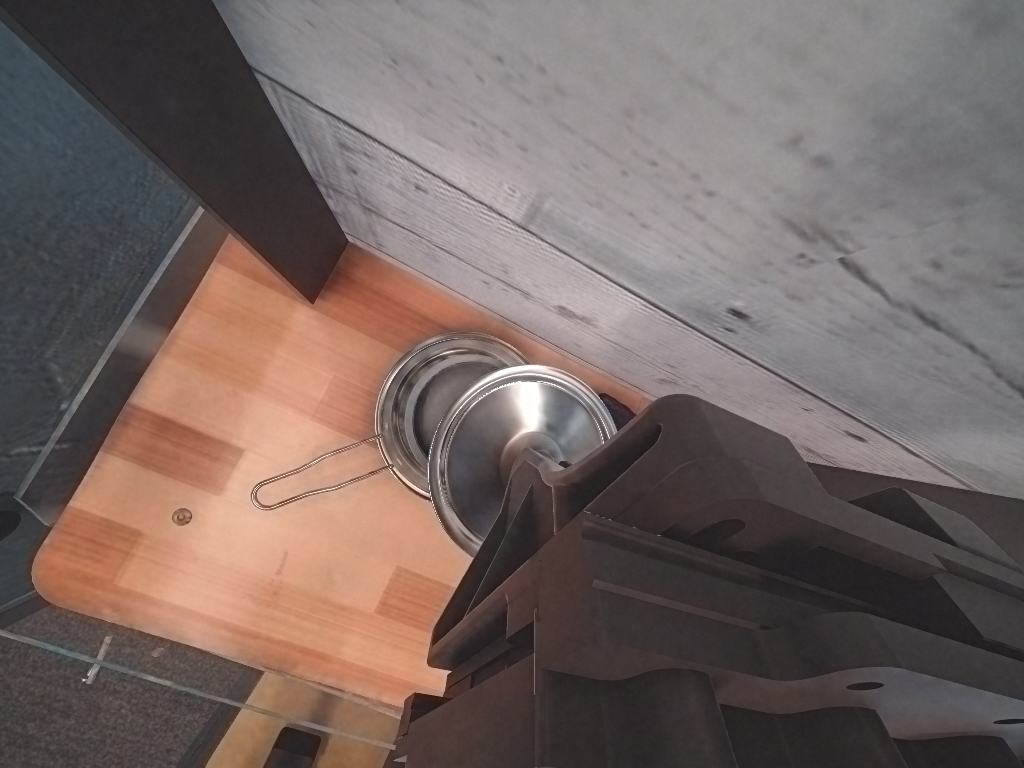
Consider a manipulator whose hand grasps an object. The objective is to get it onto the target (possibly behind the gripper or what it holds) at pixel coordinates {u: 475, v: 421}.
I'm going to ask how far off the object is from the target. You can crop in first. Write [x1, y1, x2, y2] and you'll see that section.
[270, 220, 670, 620]
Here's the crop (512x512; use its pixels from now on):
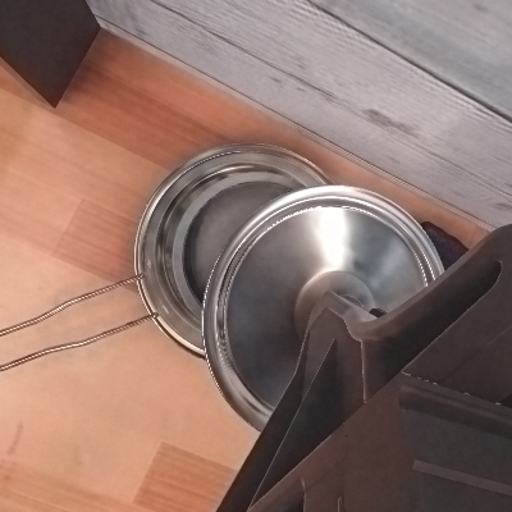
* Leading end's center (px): (332, 312)
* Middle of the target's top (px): (263, 258)
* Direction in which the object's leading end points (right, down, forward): [-0.26, 0.04, 0.96]
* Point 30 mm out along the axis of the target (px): (272, 264)
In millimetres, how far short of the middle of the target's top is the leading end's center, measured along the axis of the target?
Unclear when looking along the axis: about 0 to 16 mm. A side view would settle it.
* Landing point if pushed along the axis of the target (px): (327, 308)
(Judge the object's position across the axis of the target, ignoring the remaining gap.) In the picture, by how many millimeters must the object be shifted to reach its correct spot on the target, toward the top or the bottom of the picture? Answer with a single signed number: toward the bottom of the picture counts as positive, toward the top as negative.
-20.1 mm
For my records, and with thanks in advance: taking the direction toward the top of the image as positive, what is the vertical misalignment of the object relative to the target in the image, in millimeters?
-20.1 mm
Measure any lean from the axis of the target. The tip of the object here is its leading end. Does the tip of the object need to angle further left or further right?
Further right
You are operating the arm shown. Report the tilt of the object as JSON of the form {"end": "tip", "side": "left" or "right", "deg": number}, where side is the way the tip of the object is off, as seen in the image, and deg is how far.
{"end": "tip", "side": "left", "deg": 4}
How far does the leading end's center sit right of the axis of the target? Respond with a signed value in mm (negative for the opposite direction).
25.3
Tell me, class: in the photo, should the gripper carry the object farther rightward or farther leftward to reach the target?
It should carry it farther leftward.
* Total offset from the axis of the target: 32.3 mm
